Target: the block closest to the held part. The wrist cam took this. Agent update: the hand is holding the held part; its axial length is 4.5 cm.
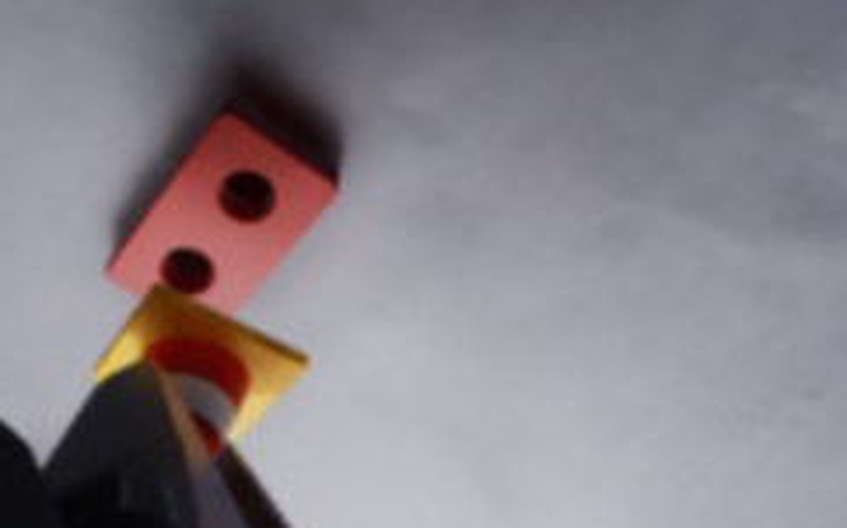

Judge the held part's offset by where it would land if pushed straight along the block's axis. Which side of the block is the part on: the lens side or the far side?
the far side

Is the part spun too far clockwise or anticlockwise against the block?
anticlockwise

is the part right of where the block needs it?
yes

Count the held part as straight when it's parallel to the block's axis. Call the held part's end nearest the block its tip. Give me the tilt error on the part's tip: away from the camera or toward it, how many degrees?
Toward the camera, 14°

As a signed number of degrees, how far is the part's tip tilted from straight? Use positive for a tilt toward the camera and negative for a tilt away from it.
+14°
